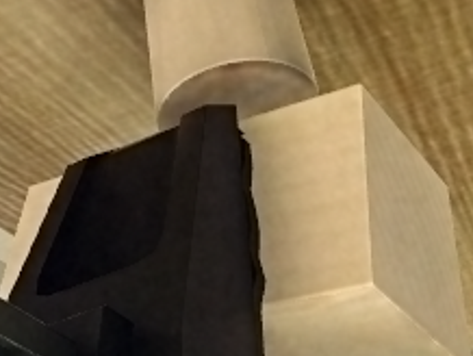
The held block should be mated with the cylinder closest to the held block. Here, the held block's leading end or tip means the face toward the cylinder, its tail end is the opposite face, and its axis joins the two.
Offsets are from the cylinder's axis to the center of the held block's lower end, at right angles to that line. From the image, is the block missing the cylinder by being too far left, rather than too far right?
Yes

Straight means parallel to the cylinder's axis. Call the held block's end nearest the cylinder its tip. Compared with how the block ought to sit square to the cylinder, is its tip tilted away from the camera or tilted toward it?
Away from the camera

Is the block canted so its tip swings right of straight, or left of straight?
Right

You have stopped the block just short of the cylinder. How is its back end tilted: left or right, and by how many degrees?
Left, 13.7°

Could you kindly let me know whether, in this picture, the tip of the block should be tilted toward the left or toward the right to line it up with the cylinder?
The tip should be tilted toward the left.
